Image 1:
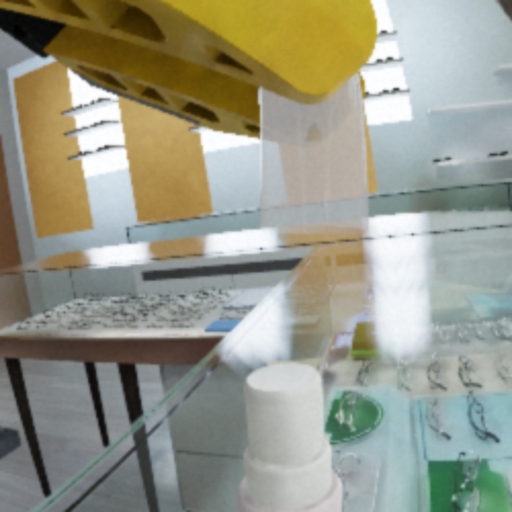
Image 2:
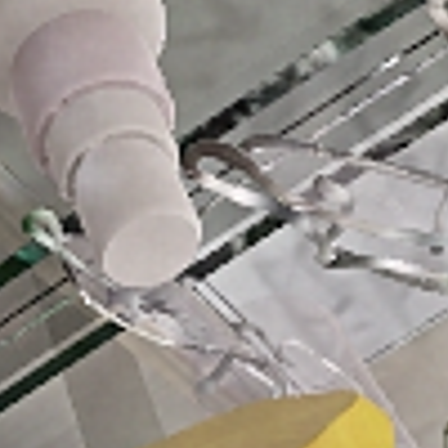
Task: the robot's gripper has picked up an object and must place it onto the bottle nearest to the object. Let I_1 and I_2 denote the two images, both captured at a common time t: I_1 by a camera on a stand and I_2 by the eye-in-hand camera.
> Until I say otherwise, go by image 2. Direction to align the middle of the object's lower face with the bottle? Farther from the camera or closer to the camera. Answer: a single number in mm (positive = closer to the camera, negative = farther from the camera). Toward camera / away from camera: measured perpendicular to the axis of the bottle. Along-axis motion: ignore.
-2.5
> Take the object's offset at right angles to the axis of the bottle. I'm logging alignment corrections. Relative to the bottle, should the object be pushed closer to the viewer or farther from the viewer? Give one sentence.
It should be pushed farther from the viewer.
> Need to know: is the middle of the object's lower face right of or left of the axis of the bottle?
Right
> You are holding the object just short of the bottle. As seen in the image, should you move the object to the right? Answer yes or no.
No
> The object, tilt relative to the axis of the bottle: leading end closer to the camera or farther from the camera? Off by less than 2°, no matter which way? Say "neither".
Farther
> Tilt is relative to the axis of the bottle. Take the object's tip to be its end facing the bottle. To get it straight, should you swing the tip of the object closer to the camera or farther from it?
closer
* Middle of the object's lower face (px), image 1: (314, 230)
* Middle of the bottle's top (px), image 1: (282, 376)
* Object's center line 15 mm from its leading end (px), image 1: (312, 131)
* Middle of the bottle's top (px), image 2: (151, 251)
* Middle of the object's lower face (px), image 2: (267, 361)
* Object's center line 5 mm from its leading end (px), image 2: (284, 391)
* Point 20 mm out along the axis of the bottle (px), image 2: (205, 382)
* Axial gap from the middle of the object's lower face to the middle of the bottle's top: 22.6 mm
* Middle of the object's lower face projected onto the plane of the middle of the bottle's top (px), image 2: (200, 213)
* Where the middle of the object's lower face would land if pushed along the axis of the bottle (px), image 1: (326, 374)
